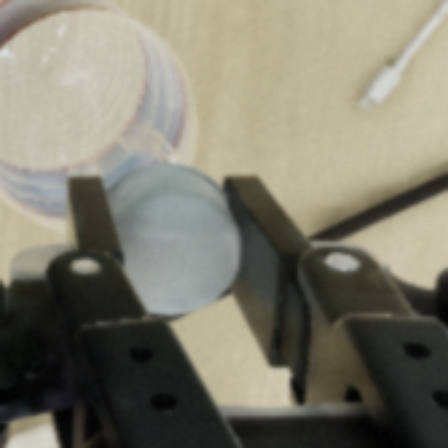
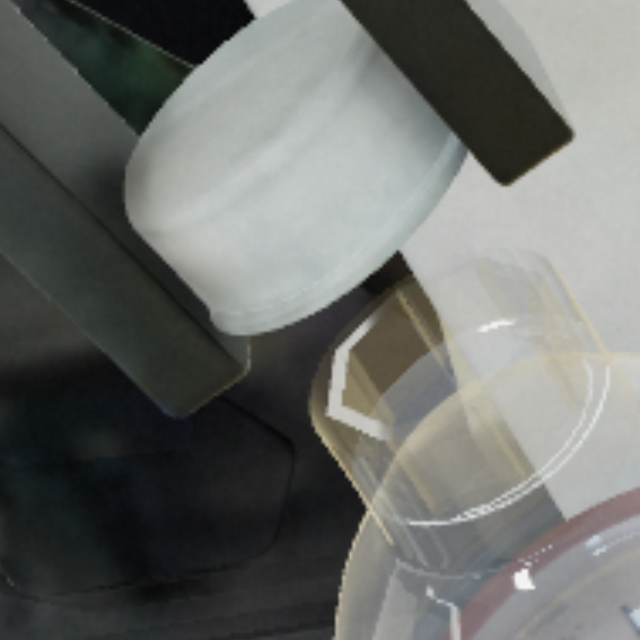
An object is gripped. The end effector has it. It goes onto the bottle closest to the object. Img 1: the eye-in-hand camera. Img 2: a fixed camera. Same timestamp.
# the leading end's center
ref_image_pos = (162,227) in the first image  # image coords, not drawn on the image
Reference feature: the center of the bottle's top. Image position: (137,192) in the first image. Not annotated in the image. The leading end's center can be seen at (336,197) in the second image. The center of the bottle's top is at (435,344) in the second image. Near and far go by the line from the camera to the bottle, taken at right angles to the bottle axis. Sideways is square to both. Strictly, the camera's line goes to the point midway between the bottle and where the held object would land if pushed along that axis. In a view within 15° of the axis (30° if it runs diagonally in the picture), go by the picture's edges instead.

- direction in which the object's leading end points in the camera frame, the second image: [0.60, 0.70, 0.39]
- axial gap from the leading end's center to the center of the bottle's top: 17.3 mm
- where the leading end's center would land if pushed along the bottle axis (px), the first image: (135,193)
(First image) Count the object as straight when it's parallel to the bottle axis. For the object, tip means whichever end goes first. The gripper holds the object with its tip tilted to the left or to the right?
The tip is tilted to the right.
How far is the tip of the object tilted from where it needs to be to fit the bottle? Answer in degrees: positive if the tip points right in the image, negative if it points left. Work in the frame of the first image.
+8°
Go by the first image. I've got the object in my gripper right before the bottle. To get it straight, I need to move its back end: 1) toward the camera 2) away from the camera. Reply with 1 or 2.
2
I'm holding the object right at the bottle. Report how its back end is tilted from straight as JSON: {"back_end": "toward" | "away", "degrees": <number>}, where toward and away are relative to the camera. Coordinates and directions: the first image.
{"back_end": "toward", "degrees": 6}
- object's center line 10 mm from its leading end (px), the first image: (171,251)
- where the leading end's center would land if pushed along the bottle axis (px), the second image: (431,346)
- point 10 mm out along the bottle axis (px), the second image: (382,259)
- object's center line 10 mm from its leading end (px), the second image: (260,114)
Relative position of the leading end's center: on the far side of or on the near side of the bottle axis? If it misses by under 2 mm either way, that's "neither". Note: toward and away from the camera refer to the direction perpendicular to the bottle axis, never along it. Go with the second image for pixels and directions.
neither
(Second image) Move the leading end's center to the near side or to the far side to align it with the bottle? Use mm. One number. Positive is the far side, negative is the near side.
0.0
